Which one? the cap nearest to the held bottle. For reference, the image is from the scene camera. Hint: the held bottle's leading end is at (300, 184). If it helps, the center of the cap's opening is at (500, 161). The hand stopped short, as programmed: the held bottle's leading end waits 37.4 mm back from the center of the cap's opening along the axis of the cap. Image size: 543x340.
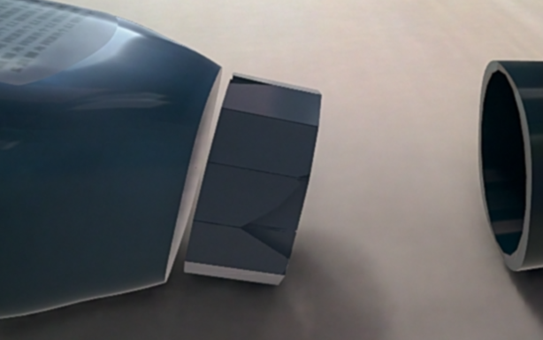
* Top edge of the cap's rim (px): (495, 70)
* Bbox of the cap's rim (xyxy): [481, 69, 526, 255]
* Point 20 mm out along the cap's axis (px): (395, 167)
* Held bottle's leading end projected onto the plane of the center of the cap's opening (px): (499, 173)
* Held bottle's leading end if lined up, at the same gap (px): (299, 172)

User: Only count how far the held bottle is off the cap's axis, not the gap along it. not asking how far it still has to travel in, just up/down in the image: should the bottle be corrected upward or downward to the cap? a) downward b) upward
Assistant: b

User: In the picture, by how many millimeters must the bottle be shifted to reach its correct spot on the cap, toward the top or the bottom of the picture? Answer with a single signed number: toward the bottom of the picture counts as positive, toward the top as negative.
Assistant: -2 mm

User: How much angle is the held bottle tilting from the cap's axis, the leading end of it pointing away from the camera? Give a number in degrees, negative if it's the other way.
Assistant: +7

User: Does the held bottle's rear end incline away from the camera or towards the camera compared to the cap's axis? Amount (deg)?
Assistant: Towards, 7 degrees

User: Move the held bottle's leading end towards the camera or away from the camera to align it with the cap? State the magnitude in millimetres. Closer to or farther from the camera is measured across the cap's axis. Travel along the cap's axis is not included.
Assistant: Towards, 1 mm

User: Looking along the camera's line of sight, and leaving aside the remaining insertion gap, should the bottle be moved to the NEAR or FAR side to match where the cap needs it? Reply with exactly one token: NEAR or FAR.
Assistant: NEAR

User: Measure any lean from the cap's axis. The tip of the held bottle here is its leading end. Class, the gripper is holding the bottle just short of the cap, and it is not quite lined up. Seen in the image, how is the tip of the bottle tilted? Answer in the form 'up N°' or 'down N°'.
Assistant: down 14°

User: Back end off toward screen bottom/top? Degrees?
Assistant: Toward screen top, 14°
